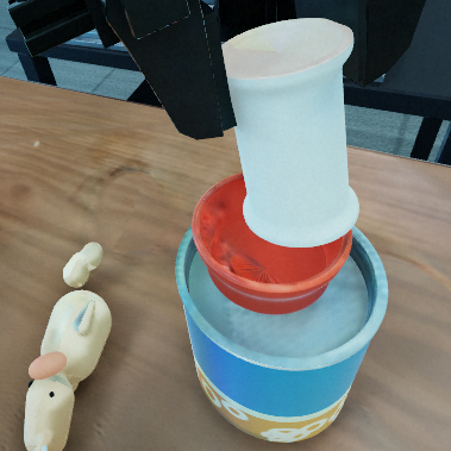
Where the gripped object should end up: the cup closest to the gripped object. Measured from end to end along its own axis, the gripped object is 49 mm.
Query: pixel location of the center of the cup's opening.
(267, 222)

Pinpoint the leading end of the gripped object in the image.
(298, 209)

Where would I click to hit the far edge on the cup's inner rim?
(272, 173)

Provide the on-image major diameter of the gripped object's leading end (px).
115 px

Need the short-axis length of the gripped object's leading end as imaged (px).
72 px

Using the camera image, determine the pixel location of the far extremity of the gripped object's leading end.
(300, 176)

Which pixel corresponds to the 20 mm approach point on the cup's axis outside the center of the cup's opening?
(269, 179)

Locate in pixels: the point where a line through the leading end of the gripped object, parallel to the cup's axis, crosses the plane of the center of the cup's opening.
(294, 240)

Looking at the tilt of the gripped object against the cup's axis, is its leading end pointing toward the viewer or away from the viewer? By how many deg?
toward, 7.1°

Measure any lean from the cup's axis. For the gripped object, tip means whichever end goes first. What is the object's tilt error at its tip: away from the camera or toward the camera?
The tip is off by 7.1° toward the camera.

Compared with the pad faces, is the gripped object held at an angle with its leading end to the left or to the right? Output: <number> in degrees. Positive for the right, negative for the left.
-3.1

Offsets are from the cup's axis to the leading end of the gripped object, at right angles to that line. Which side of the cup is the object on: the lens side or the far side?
the lens side

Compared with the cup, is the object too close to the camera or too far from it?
Too close

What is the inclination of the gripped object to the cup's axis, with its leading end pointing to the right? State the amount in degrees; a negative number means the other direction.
9.2

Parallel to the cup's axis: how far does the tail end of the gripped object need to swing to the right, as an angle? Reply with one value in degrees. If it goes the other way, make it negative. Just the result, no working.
9.2
